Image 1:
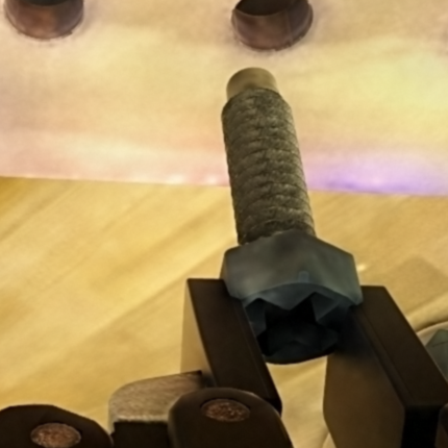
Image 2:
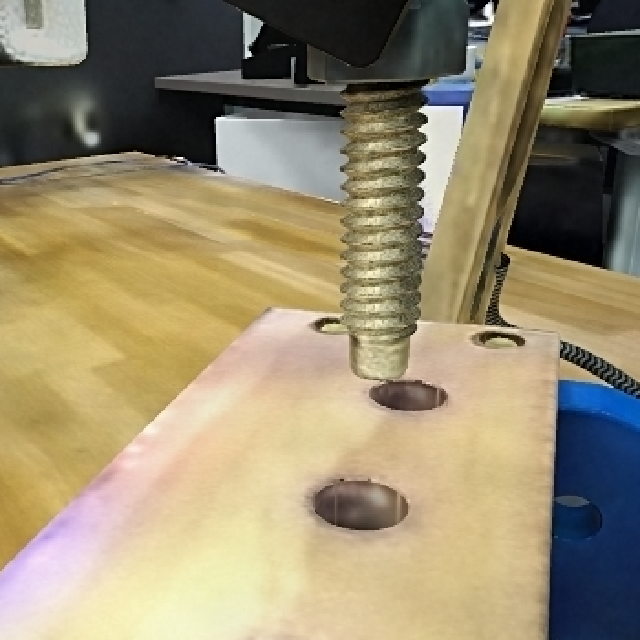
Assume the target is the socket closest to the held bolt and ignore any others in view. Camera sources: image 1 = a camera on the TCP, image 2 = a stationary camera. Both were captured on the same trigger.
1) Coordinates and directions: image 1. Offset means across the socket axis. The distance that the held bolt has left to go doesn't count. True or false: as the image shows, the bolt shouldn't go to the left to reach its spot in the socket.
True
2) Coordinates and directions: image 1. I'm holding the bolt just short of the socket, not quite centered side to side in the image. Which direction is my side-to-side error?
Leftward.
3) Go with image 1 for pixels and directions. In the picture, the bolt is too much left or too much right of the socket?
Too much left
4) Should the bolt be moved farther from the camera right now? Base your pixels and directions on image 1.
Yes
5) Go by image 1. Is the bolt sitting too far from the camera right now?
No
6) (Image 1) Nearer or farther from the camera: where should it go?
farther
